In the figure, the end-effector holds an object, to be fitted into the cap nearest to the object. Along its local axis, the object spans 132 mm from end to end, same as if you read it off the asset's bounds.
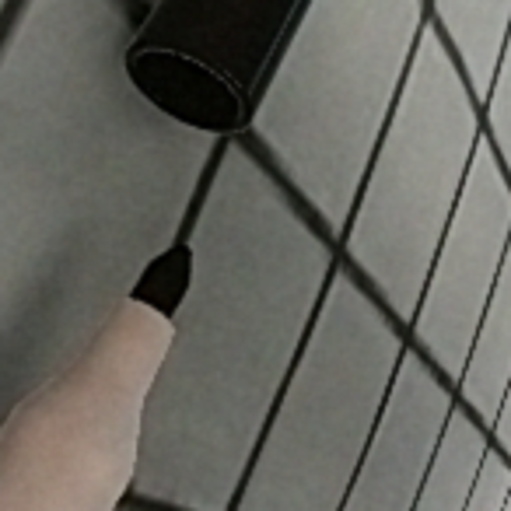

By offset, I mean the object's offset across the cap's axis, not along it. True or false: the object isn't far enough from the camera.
True

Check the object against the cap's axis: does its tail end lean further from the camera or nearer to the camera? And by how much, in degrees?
1 degree further

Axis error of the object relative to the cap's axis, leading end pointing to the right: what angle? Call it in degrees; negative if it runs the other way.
+1

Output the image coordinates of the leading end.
[184, 247]

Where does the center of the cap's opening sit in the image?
[186, 90]

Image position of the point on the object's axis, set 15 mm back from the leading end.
[102, 390]

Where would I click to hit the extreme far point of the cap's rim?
[175, 113]

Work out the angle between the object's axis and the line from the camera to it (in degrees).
71

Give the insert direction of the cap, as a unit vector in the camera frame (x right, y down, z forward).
[0.47, -0.81, 0.36]

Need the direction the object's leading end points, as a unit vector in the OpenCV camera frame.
[0.48, -0.80, 0.35]

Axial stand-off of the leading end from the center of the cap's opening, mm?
17.6 mm

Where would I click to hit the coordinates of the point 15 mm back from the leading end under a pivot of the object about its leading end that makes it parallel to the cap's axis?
[105, 391]

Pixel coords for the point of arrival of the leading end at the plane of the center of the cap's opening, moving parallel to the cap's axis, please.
[265, 97]
